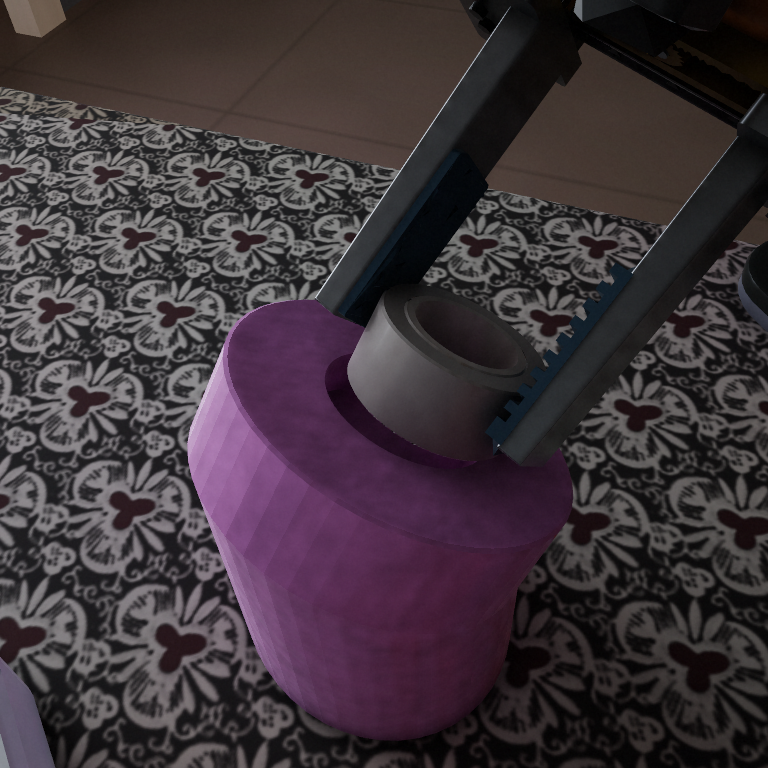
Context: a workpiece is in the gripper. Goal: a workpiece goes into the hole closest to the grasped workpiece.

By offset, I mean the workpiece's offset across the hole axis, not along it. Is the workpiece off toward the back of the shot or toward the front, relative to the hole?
Toward the front
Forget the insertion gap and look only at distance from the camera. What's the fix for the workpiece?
Move it away from the camera.
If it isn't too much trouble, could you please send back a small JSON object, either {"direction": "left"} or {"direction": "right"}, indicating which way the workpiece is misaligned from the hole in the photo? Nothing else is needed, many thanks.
{"direction": "right"}
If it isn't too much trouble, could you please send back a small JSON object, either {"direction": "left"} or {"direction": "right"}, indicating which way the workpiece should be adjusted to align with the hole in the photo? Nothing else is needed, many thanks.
{"direction": "left"}
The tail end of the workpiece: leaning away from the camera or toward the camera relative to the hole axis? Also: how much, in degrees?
0°
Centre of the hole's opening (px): (406, 407)
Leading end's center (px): (428, 401)
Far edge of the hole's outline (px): (427, 372)
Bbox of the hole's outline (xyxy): [324, 353, 485, 468]
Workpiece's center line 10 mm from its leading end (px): (448, 366)
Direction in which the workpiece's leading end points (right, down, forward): [-0.41, 0.78, 0.47]
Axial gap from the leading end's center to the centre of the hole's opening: 4.6 mm
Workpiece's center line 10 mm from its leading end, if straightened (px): (448, 366)
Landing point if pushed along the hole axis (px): (419, 417)
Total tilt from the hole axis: 0°
